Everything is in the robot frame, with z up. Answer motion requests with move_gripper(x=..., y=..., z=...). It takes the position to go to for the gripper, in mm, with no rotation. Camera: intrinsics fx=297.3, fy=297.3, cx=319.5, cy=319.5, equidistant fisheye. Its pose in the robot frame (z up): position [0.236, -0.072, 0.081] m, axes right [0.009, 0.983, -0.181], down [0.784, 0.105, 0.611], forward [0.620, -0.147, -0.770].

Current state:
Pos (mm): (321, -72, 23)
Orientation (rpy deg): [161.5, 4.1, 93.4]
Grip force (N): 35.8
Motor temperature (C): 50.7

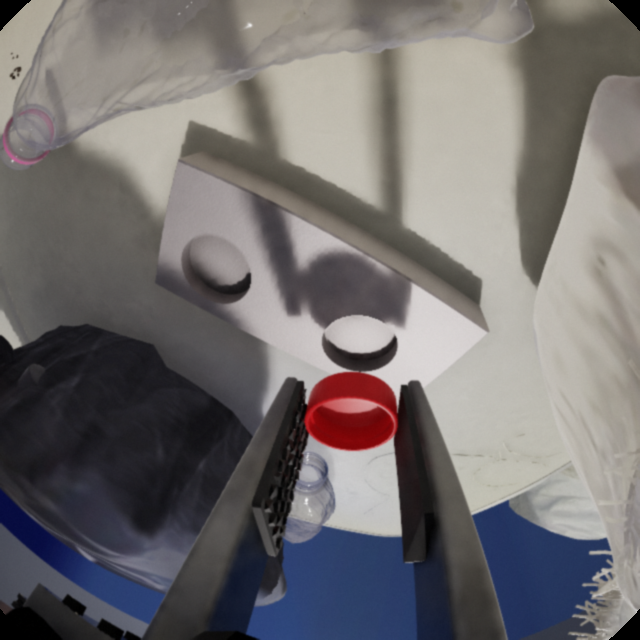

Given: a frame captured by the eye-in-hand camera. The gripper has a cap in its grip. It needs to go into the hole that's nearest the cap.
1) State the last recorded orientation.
[161.5, 4.1, 93.4]

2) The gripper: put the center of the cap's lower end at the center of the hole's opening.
move_gripper(x=319, y=-72, z=-3)
